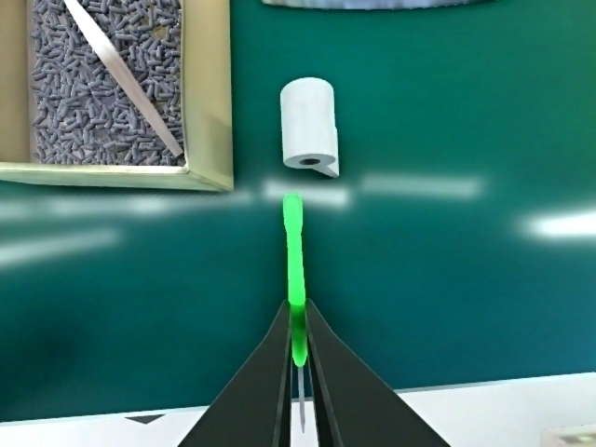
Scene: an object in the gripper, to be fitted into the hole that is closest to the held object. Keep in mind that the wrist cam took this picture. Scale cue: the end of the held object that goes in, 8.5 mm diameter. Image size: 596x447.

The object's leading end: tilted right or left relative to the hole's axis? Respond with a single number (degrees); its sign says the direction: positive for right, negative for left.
0

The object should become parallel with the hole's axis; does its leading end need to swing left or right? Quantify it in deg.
0°

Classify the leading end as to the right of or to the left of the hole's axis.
left

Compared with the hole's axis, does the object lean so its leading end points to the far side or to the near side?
near side

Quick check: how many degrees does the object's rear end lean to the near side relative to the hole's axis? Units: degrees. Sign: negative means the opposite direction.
-8

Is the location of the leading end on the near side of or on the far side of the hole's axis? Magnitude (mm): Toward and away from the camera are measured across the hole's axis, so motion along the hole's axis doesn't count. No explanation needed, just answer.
far side, 5 mm

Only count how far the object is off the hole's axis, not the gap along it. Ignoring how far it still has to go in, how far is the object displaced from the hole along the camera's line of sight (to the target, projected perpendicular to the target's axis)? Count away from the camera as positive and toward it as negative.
+5 mm
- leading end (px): (292, 194)
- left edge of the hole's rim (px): (298, 162)
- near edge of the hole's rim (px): (310, 158)
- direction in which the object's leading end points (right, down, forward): [-0.04, -0.99, -0.16]
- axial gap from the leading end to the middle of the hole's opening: 13 mm
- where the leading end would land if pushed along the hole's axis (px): (290, 166)
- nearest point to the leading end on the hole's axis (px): (311, 191)
